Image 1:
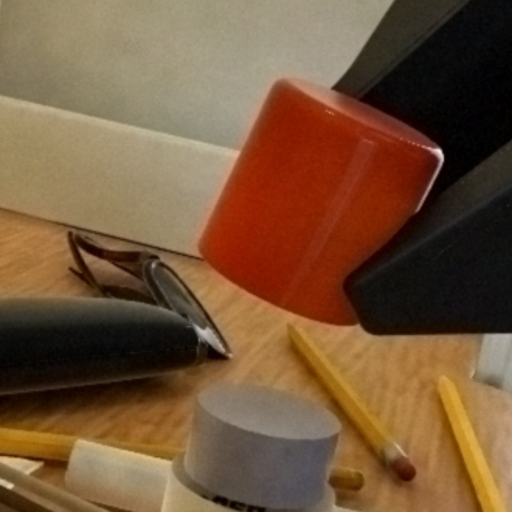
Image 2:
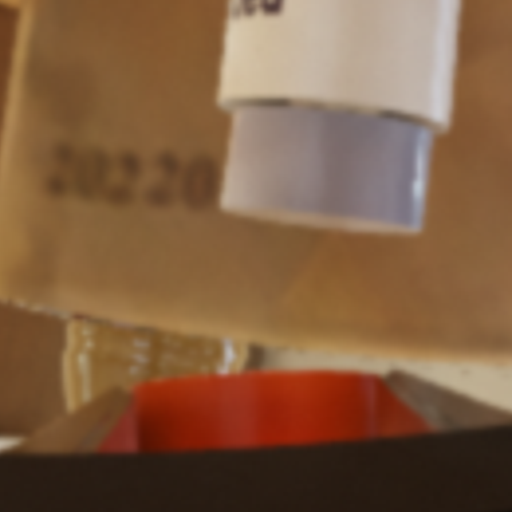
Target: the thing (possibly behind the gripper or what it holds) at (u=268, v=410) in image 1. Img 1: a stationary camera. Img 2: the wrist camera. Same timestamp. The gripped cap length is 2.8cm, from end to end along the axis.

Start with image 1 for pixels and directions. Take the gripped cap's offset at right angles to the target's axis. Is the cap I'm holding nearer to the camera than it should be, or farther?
It's farther than it should be.
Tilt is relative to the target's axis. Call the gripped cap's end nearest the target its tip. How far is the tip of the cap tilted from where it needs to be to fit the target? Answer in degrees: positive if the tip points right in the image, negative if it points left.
-13°
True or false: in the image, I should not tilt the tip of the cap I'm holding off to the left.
True
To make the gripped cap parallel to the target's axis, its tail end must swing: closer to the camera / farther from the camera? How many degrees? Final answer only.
2° farther
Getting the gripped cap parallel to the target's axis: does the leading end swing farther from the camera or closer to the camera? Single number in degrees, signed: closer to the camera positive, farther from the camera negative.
+2
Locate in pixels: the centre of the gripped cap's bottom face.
[279, 281]
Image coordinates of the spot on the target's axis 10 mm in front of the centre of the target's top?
[282, 347]
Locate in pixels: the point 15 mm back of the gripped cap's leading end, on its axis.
[322, 190]
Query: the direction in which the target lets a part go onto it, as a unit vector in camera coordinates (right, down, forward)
[-0.19, 0.94, 0.28]
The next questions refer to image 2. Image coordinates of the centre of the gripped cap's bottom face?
[255, 384]
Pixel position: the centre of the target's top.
[320, 221]
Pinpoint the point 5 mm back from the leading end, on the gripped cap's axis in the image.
[257, 429]
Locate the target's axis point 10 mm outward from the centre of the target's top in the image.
[308, 311]
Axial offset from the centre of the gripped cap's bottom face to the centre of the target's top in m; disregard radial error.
0.0187 m
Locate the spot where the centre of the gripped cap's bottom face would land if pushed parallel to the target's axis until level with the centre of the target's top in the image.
[280, 216]
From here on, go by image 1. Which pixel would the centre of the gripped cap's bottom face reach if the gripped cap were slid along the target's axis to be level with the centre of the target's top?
[254, 398]
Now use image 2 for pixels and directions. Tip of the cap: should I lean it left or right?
Right.
